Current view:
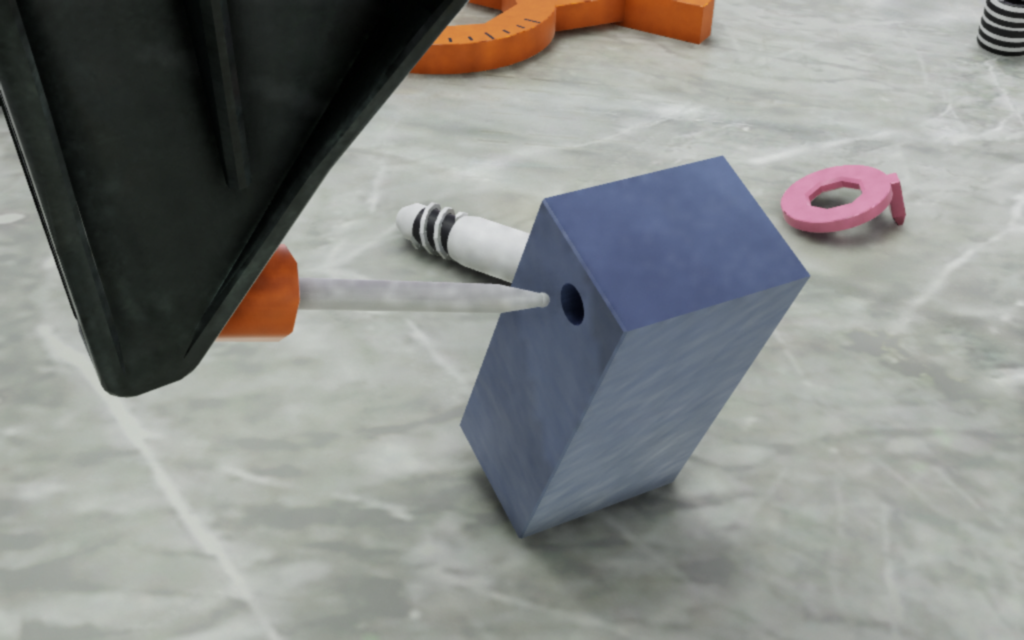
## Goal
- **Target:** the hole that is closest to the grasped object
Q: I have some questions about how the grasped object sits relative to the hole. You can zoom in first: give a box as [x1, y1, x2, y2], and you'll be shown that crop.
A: [390, 200, 650, 460]
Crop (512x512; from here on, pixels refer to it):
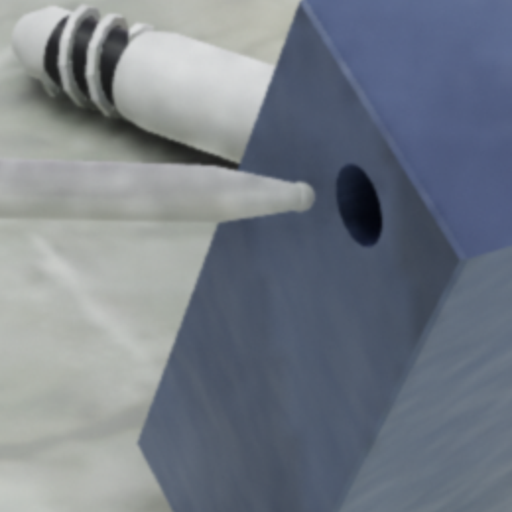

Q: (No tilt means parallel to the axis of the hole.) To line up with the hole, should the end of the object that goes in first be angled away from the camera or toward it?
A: toward

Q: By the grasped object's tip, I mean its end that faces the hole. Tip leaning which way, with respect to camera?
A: Away from the camera.

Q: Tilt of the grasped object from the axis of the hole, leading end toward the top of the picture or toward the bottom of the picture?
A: down

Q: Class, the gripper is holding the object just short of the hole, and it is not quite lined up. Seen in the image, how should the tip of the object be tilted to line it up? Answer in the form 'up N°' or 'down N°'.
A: up 14°

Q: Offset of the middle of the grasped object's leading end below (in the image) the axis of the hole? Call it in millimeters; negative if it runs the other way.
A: -1.8

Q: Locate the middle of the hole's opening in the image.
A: (358,205)

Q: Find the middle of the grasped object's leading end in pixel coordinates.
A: (312,197)

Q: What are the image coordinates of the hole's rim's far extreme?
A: (339,211)

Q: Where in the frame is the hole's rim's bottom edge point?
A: (370,247)

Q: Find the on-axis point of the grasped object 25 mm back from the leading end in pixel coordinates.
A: (57,190)

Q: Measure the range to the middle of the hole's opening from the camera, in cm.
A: 22.1 cm

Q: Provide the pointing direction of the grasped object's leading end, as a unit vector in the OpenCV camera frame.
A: [0.86, 0.01, 0.51]

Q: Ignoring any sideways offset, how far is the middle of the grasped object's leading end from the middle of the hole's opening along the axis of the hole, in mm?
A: 4.1 mm
